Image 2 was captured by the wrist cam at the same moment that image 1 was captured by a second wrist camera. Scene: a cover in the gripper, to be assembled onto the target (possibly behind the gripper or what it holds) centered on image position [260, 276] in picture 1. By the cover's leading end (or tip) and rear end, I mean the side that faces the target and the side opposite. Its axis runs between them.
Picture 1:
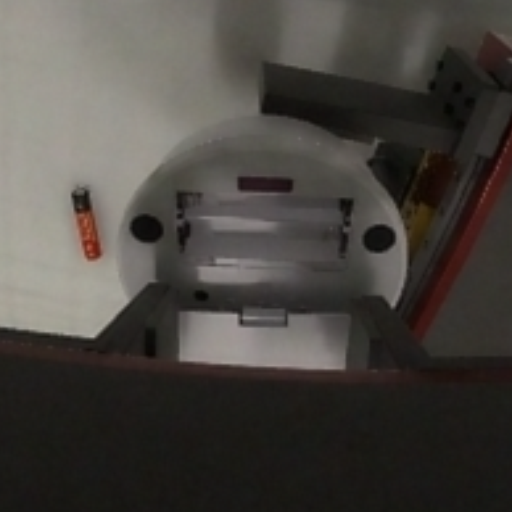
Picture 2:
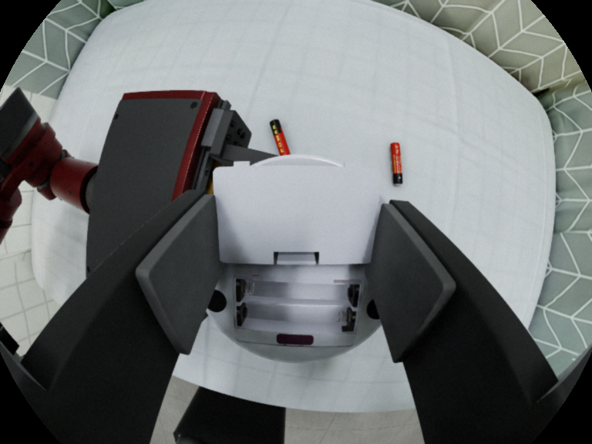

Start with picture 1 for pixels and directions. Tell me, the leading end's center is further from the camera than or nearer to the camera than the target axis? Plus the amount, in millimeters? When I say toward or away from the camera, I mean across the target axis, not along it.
9 mm further
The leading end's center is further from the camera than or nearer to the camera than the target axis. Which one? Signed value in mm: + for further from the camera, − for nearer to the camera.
+9
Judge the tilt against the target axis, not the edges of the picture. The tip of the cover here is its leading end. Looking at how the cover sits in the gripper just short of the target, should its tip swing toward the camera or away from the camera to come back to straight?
Its tip should swing 12° toward the camera.
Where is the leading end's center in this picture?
(264, 310)
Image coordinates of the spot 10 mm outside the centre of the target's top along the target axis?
(259, 298)
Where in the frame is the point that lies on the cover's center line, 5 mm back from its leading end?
(263, 319)
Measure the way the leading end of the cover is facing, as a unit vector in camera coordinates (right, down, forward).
[0.02, -0.31, 0.95]
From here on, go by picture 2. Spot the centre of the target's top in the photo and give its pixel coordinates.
(299, 270)
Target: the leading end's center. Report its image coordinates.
(296, 247)
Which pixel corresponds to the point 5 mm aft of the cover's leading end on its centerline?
(296, 253)
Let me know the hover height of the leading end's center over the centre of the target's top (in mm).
5
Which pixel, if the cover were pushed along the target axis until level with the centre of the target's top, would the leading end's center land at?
(296, 245)
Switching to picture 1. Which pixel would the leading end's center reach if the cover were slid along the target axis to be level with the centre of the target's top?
(264, 299)
